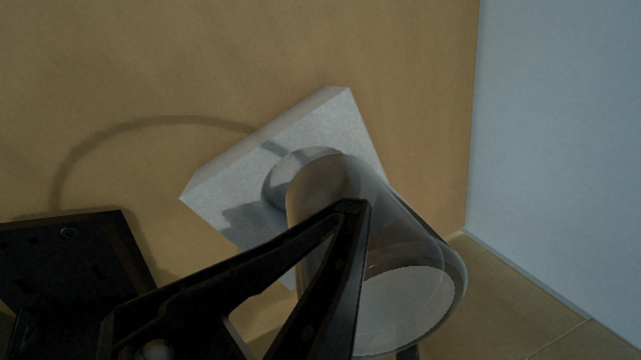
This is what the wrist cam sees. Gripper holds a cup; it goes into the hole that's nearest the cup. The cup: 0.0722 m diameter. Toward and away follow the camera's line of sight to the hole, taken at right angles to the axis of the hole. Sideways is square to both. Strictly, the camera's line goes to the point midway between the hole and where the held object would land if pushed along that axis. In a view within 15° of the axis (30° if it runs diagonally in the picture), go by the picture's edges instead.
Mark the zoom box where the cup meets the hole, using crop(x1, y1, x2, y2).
crop(210, 80, 480, 350)
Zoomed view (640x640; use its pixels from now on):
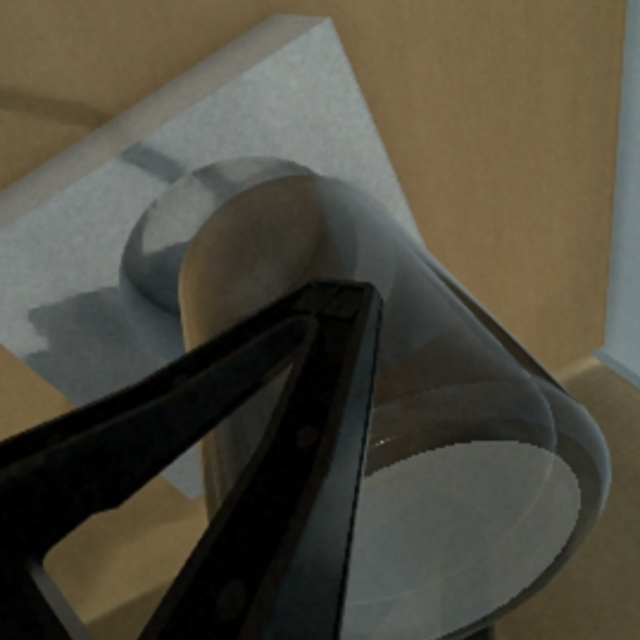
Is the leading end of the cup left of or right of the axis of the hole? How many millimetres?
right, 11.3 mm
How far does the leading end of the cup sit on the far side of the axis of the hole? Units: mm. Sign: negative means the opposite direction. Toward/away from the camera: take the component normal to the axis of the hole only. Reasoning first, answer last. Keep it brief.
Leading end at (294, 284), hole at (246, 275)
Gap along the axis ≈ 4.3 mm
Pushed straight in, it lands at (290, 277)
Its miss has a component of 24.8 px farther from the camera
Scale that way ≈ 2.59 px/mm
Offset = 24.8 / 2.59 = 9.6 mm
=> 9.6
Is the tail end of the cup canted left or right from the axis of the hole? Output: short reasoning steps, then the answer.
Leading end at (294, 284)
50 mm back along its center line: (351, 399)
If it were straight, that would be at (373, 394)
The difference has a component of 21.1 px left
At about 4.47 px/mm, that's 21.1 / 4.47 = 4.7 mm
Its tail end leans asin(4.7 / 50) = 5° that way, so its leading end points right
=> left
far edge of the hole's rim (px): (297, 351)
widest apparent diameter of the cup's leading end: 231 px
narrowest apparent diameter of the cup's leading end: 191 px
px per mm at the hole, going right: 3.2
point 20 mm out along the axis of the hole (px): (266, 310)
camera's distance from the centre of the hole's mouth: 15.0 cm
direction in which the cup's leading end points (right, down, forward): [-0.19, -0.43, 0.88]
